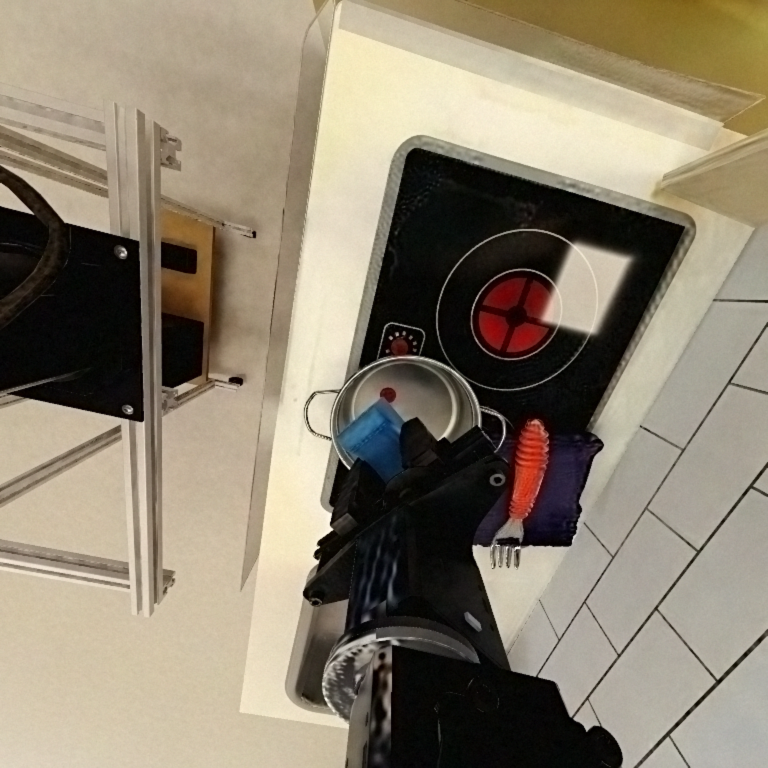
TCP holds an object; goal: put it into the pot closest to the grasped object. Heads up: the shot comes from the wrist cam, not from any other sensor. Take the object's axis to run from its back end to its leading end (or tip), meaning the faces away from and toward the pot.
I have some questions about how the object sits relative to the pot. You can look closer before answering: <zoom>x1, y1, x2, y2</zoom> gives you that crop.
<zoom>280, 340, 580, 640</zoom>
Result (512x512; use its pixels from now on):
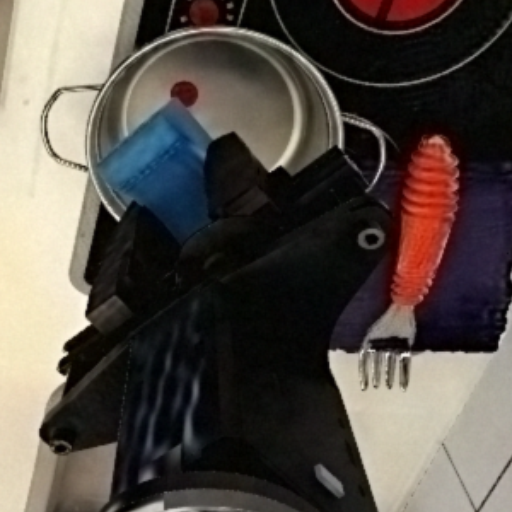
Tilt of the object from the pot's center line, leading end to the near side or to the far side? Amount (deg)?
11° to the far side
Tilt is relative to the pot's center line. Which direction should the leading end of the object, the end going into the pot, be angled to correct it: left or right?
left
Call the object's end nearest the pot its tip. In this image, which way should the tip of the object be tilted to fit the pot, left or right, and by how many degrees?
Left, 8 degrees
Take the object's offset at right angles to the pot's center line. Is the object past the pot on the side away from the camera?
Yes
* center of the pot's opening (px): (214, 152)
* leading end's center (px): (200, 184)
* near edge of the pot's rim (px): (203, 32)
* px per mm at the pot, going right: 2.6
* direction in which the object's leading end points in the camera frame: [0.16, -0.14, 0.98]
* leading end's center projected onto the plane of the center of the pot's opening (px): (199, 167)
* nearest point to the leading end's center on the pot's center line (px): (216, 168)
